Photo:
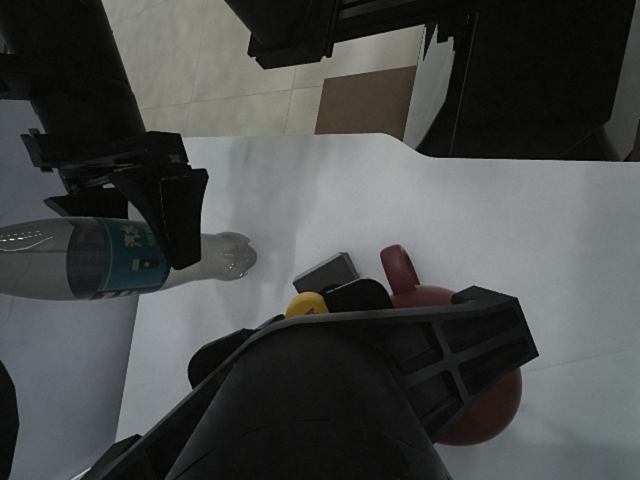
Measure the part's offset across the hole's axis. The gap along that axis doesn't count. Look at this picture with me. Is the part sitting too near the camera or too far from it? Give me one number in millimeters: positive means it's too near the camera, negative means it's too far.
+5.2 mm

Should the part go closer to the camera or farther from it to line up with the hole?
Farther

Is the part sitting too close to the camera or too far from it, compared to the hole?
Too close

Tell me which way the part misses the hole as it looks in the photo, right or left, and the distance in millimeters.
Left, 21.4 millimeters

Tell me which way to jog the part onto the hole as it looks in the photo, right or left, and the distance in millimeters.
Right, 21.4 millimeters

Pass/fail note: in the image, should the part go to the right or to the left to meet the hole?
To the right
